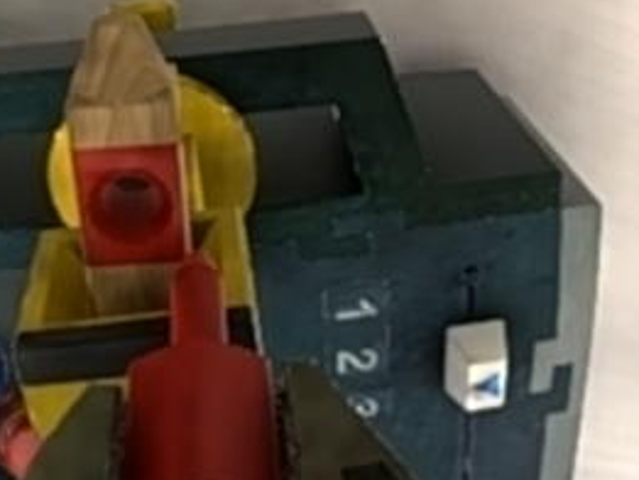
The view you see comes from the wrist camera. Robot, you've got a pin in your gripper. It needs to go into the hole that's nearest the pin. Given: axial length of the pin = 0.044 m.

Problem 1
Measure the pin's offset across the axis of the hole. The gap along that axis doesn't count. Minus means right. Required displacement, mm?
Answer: 9.7 mm

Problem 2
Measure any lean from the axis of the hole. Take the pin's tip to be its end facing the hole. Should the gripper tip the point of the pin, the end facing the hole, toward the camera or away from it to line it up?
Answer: Away from it

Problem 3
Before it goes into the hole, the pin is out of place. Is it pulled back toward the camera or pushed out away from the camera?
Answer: Pushed out
